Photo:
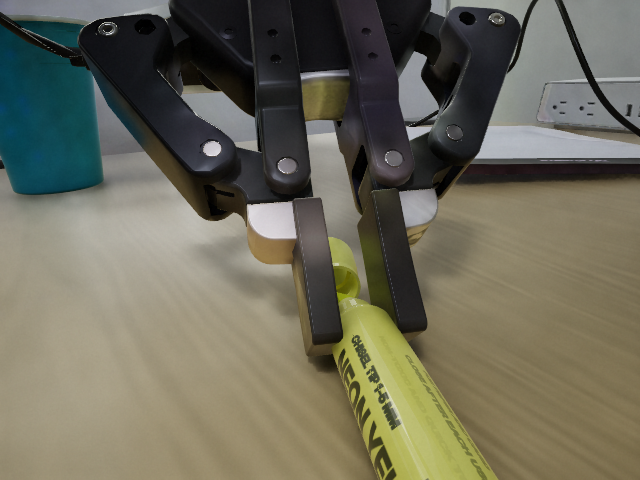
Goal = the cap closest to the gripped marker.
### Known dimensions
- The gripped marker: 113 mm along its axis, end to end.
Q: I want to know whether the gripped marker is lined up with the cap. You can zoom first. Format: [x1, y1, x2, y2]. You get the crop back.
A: [270, 250, 380, 360]
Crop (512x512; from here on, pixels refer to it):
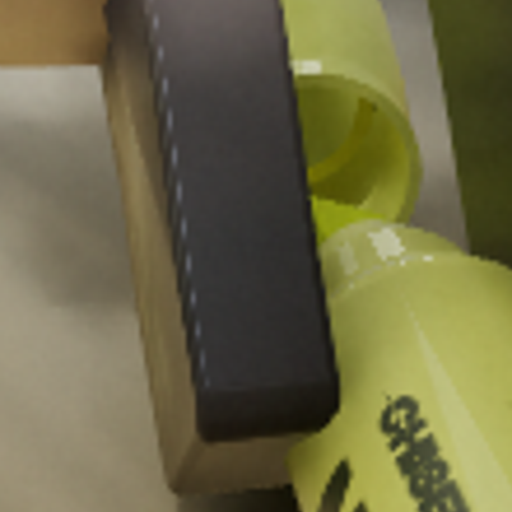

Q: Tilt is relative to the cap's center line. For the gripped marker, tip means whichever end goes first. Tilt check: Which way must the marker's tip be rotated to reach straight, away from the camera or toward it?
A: The tip must be rotated 2° away from the camera.

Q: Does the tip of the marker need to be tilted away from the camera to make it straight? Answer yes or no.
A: yes

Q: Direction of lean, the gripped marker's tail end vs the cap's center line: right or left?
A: right

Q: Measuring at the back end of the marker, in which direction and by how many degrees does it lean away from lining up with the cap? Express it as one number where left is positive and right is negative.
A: -3°
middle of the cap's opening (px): x=310, y=178
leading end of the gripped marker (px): x=323, y=216
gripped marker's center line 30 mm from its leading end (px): x=450, y=475
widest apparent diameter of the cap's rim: 199 px
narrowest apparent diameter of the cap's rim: 180 px
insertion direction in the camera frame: [-0.11, -0.31, 0.94]
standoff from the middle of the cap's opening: 6 mm
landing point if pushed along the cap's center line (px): x=309, y=177
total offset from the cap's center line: 0 mm
